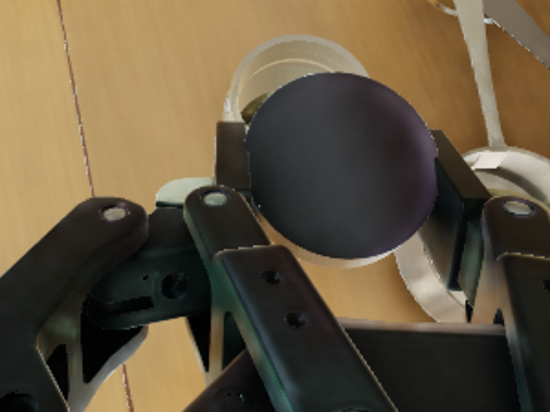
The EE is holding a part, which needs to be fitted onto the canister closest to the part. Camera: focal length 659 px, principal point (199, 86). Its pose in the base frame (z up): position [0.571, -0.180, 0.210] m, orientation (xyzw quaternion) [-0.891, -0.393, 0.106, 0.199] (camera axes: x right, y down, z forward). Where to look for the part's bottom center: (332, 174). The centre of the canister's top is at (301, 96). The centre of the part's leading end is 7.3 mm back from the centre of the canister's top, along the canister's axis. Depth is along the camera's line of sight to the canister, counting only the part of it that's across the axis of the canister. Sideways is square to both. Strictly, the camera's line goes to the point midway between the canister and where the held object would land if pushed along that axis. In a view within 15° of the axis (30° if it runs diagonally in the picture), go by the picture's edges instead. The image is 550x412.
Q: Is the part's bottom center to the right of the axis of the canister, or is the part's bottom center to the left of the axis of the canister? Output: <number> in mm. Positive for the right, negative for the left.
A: 13.3

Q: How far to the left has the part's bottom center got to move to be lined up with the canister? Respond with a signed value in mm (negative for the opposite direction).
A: 13.3

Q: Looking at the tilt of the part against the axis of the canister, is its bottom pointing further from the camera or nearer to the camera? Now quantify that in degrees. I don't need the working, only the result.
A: 1° further

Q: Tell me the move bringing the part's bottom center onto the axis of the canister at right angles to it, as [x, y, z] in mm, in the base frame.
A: [-21.2, 12.6, 0.0]

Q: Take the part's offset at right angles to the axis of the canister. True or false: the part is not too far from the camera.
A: True

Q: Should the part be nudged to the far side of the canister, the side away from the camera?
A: Yes

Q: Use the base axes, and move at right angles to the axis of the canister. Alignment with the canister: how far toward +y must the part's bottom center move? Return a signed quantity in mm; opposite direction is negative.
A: 12.6

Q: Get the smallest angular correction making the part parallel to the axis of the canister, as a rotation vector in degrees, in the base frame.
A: [0, -2, 0]

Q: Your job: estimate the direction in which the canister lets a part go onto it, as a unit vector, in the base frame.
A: [0.00, 0.00, -1.00]
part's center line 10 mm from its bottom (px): (339, 161)
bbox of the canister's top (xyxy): [230, 35, 373, 164]
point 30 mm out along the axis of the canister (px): (316, 40)
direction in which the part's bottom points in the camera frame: [0.01, 0.42, 0.91]
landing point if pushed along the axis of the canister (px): (327, 183)
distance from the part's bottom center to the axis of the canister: 24.6 mm
